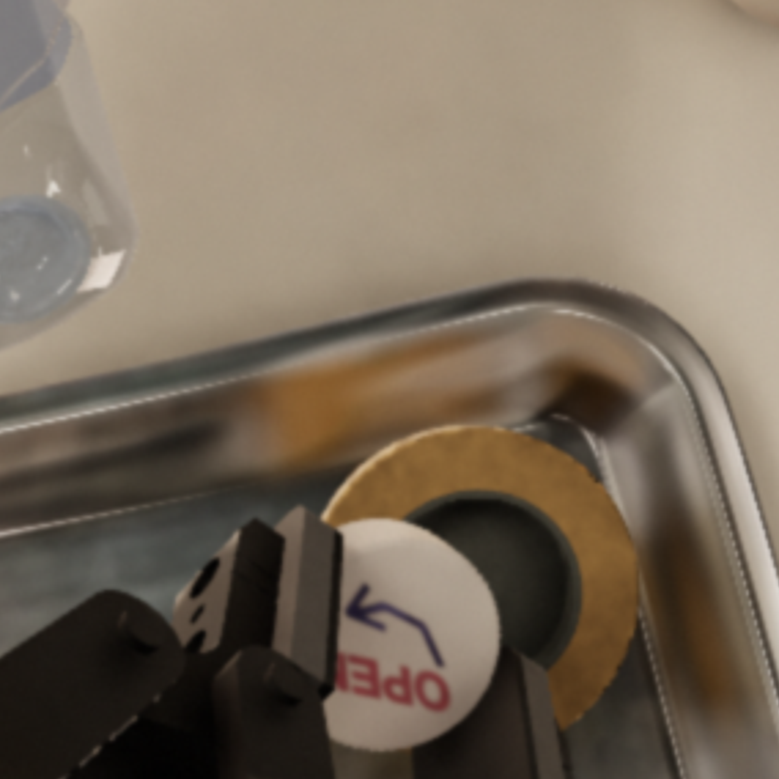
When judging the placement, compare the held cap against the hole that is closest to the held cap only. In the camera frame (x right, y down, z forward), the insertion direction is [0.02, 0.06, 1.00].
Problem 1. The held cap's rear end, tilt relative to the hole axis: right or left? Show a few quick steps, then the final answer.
Leading end at x=370, y=625
10 mm back along its center line: x=390, y=645
If it were straight, that would be at x=373, y=638
The difference has a component of 16.8 px right
At about 7.25 px/mm, that's 16.8 / 7.25 = 2.3 mm
Its rear end leans asin(2.3 / 10) = 13° that way, so its leading end points left
Answer: Right
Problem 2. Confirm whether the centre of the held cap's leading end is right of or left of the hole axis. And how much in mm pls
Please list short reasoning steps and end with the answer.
Leading end at x=370, y=625, hole at x=475, y=596
Gap along the axis ≈ 34.3 mm
Pushed straight in, it lands at x=363, y=589
Its miss has a component of 112.2 px left
Scale that way ≈ 5.92 px/mm
Offset = 112.2 / 5.92 = 19.0 mm
Answer: 19.0 mm left
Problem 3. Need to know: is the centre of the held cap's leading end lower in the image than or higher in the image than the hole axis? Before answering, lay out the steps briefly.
Leading end at x=370, y=625, hole at x=475, y=596
Gap along the axis ≈ 34.3 mm
Pushed straight in, it lands at x=363, y=589
Its miss has a component of 8.6 px up in the image
Scale that way ≈ 5.82 px/mm
Offset = 8.6 / 5.82 = 1.5 mm
Answer: Higher
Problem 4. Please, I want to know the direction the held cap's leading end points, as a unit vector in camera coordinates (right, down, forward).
[-0.21, -0.05, 0.98]
